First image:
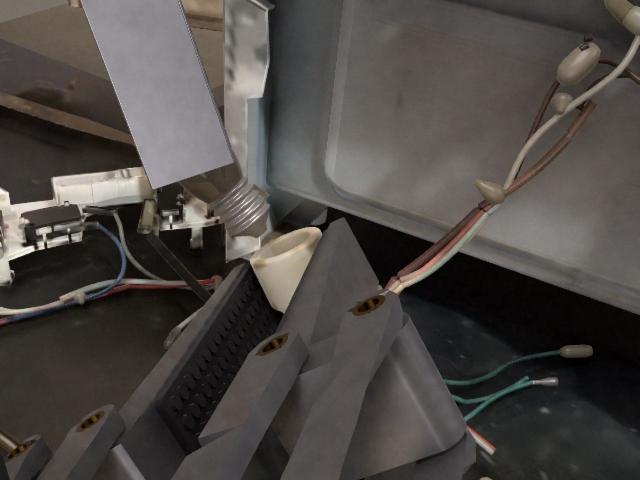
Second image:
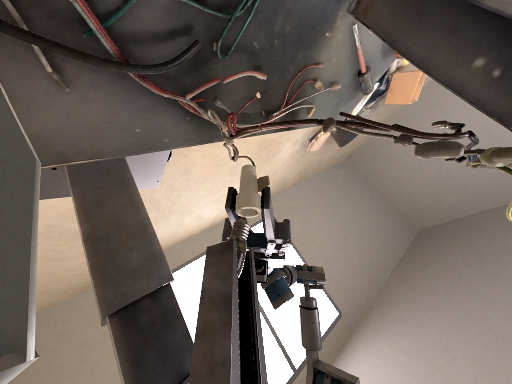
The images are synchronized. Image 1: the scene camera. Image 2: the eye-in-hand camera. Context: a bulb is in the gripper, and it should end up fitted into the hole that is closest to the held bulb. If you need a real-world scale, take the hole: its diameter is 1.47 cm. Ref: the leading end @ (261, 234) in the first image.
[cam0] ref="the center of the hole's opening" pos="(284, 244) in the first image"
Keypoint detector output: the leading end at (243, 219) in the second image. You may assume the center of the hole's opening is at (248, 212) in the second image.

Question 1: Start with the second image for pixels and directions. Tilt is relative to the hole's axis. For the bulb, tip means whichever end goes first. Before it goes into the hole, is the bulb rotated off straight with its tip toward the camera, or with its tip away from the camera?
It's rotated with its tip toward the camera.
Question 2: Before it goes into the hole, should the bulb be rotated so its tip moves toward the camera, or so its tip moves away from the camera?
It should be rotated so its tip moves away from the camera.
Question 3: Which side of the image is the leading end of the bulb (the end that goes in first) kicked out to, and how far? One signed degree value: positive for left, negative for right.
-13°
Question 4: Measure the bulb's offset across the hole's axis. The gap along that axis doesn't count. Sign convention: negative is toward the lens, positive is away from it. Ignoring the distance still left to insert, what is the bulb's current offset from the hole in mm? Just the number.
1.5
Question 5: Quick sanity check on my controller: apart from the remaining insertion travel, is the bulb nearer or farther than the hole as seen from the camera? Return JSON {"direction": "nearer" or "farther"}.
{"direction": "farther"}
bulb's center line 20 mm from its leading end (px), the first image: (215, 177)
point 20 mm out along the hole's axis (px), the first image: (253, 179)
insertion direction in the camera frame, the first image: [0.40, 0.88, 0.27]
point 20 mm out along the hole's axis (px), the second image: (248, 236)
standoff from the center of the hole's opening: 5.1 mm
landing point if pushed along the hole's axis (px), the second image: (243, 213)
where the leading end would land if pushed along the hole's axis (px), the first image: (269, 250)
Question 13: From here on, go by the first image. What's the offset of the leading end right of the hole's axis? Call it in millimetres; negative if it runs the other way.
-4.4
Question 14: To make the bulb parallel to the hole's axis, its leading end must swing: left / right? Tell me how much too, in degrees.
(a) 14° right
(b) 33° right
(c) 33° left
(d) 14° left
d
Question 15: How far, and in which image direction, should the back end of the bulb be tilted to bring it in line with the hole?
14° to the right
